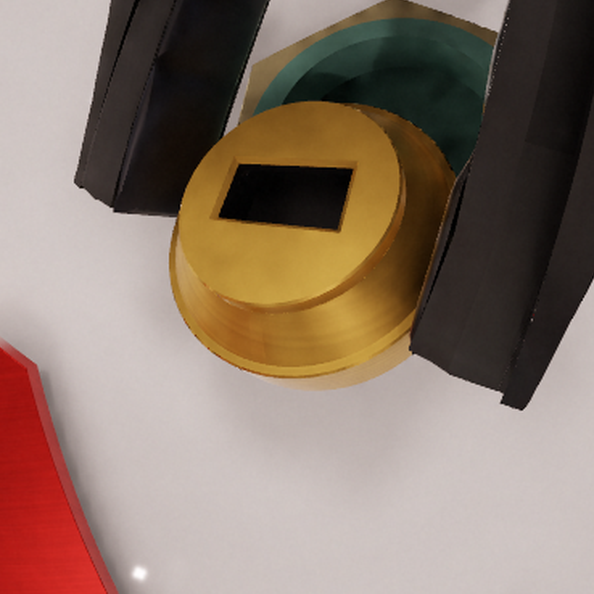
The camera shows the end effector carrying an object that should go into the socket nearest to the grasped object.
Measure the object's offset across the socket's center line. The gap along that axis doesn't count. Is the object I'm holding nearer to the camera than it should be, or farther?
It's nearer than it should be.

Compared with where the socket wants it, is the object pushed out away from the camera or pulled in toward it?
Pulled in

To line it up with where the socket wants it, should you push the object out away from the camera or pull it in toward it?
Push out

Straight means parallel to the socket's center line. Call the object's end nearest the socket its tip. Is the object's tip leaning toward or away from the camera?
It's leaning toward the camera.

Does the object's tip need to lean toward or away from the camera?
It needs to lean away from the camera.

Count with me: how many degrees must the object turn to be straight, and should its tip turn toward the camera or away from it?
8 degrees, away from the camera.

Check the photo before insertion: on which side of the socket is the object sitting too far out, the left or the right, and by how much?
The left, 17.9 mm
